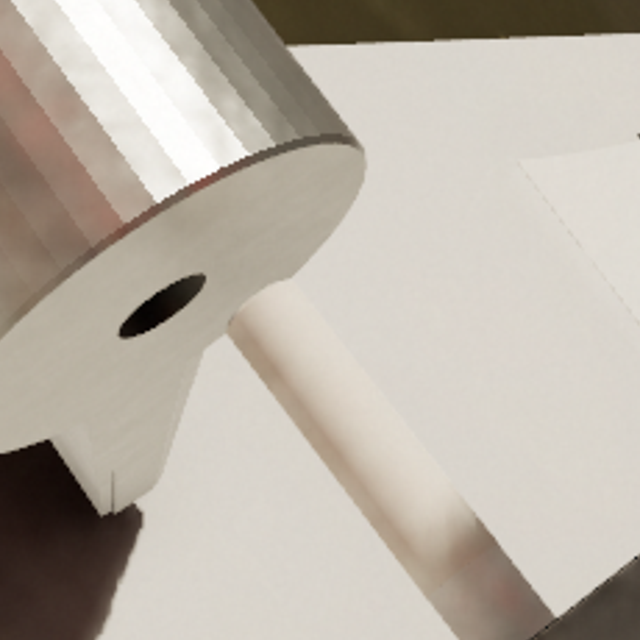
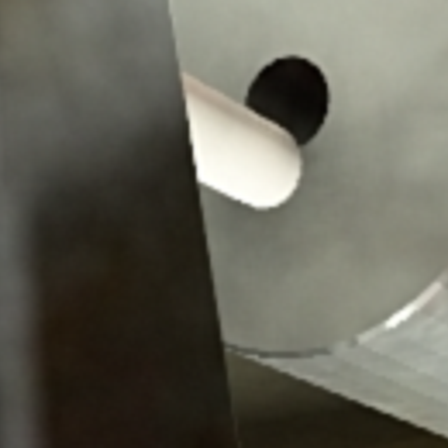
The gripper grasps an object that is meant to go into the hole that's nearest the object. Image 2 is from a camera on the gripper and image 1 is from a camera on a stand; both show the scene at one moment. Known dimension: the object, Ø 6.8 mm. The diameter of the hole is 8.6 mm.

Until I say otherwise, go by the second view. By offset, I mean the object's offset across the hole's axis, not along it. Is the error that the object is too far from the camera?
No

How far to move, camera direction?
5.3 mm away from the camera.

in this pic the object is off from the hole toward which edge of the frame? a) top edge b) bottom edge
b
